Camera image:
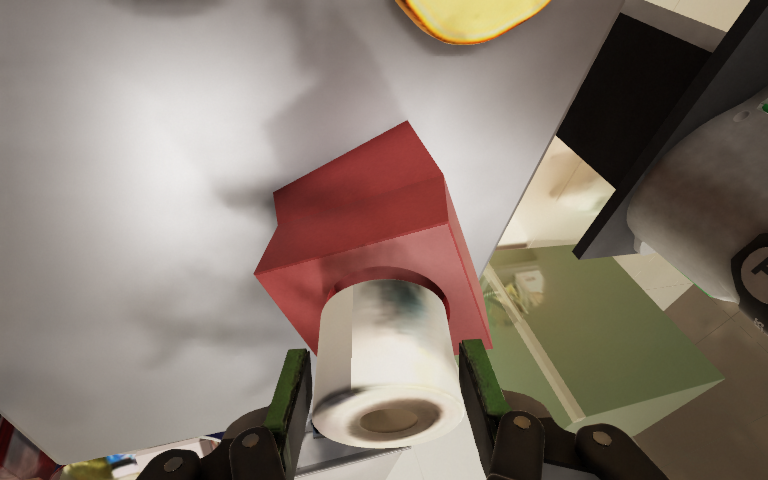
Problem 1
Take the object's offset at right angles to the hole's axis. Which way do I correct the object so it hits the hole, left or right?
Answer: right

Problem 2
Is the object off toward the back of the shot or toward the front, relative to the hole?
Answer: Toward the front

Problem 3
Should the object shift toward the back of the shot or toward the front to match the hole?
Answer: Toward the back

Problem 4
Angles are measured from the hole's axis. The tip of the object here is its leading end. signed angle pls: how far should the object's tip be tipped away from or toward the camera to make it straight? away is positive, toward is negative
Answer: +6°

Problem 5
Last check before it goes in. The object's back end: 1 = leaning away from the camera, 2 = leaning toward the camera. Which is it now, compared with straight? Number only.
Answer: 1

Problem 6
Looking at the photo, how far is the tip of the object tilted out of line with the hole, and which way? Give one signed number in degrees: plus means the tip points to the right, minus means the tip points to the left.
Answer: -7°

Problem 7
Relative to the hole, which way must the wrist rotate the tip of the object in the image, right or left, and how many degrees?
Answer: Right, 7 degrees

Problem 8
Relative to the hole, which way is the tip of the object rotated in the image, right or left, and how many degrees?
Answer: Left, 7 degrees
